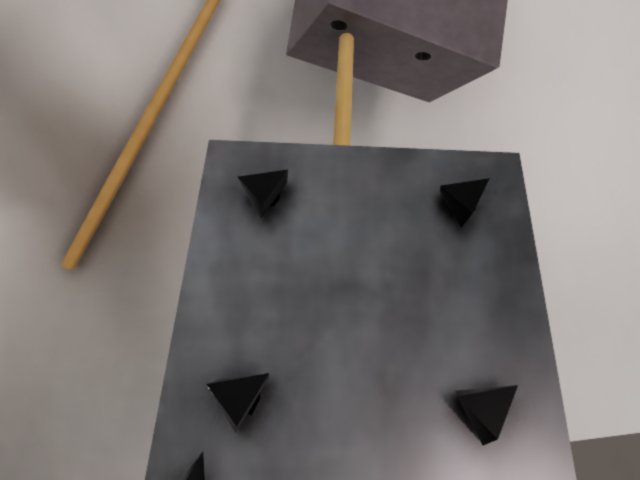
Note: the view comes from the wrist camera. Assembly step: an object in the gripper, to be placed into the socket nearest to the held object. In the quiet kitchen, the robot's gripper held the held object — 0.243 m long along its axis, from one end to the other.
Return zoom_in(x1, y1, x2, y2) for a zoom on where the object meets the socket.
zoom_in(280, 0, 390, 110)
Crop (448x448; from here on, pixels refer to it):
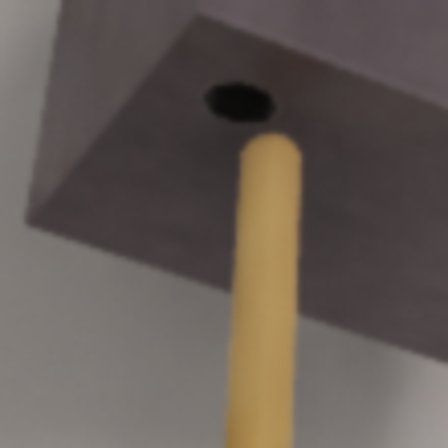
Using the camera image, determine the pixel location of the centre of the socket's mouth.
(240, 103)
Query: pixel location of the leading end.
(271, 143)
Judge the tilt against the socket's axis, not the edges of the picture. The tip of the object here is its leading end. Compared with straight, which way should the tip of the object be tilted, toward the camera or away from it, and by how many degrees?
Toward the camera, 6°
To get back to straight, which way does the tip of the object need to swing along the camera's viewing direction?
Toward the camera
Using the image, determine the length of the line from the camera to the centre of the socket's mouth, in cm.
17.6 cm
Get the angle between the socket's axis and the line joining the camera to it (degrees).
61
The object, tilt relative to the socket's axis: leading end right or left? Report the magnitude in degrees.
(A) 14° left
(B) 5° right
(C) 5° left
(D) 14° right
C
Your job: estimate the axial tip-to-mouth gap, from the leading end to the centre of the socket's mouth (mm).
3
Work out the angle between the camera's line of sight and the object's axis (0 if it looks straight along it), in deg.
56
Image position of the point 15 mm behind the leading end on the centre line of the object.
(263, 313)
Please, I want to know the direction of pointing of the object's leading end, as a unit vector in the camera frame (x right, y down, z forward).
[0.05, -0.98, 0.20]
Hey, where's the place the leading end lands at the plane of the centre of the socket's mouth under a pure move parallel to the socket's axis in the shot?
(277, 108)
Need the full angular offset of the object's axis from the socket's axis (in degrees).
8
